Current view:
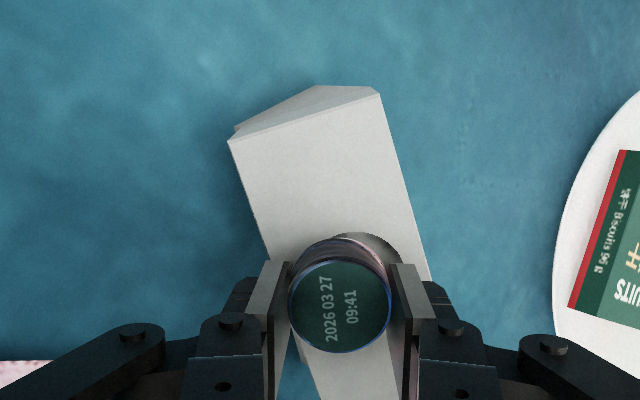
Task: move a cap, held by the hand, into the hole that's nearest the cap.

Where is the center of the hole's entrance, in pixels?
(354, 280)

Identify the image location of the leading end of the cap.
(338, 283)

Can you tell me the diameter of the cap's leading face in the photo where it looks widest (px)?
98 px

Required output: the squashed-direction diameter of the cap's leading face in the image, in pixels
90 px

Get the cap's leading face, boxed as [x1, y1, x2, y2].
[289, 237, 387, 328]

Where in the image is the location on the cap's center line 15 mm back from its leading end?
(339, 307)

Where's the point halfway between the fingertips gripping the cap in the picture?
(339, 304)

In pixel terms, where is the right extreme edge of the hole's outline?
(405, 275)

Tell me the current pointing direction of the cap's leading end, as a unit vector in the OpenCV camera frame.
[0.00, -0.27, 0.96]

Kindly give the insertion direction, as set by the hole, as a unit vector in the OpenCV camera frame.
[0.00, -0.26, 0.97]

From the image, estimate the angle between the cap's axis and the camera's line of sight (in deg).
24.1°

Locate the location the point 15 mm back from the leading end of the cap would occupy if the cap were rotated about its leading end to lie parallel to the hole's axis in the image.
(339, 306)

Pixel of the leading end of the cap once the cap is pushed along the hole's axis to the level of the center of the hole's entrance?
(338, 282)

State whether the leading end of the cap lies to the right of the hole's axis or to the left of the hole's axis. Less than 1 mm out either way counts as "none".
Left

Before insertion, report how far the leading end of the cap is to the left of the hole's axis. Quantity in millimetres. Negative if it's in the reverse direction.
4.9

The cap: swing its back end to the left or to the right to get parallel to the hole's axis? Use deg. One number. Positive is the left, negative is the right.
-0.2
